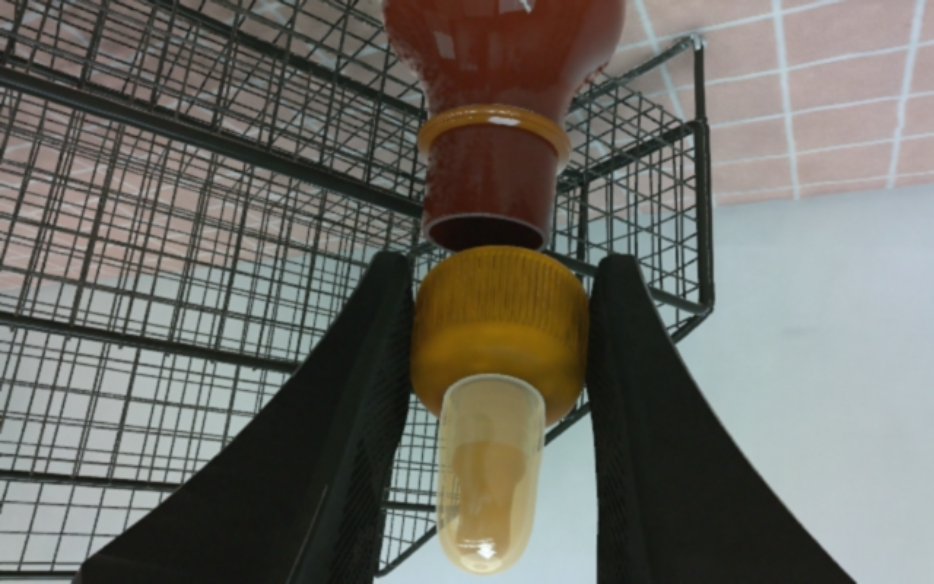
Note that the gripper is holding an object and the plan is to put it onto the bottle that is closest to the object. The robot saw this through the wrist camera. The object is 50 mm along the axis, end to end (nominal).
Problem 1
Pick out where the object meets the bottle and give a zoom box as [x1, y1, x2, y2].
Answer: [280, 14, 850, 584]
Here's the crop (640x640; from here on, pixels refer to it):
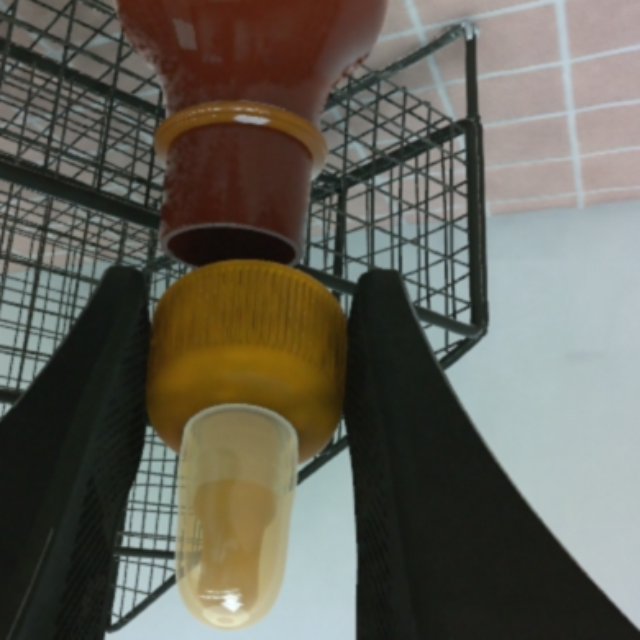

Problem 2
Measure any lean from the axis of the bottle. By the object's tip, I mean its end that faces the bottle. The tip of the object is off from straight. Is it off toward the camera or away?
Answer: away

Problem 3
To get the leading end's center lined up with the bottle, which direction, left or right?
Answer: left

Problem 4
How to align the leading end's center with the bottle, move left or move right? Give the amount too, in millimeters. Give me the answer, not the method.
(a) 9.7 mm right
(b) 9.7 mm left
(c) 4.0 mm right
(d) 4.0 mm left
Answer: d

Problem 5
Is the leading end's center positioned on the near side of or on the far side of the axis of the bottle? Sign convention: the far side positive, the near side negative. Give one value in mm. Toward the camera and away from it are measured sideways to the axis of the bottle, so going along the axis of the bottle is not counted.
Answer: +4.6

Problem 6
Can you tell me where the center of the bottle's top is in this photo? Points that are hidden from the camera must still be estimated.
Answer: (231, 251)

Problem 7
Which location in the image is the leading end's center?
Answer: (249, 329)

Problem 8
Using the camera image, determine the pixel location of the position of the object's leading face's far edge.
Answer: (243, 388)

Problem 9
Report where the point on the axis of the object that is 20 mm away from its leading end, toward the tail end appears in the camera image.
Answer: (242, 427)

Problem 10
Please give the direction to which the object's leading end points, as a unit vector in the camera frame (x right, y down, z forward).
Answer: [0.09, -0.72, 0.69]

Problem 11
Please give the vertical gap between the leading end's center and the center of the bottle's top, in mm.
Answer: 11.8

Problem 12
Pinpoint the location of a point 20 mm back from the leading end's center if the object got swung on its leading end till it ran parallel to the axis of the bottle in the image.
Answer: (240, 448)

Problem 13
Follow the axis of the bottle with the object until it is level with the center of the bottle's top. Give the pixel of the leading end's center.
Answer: (254, 262)
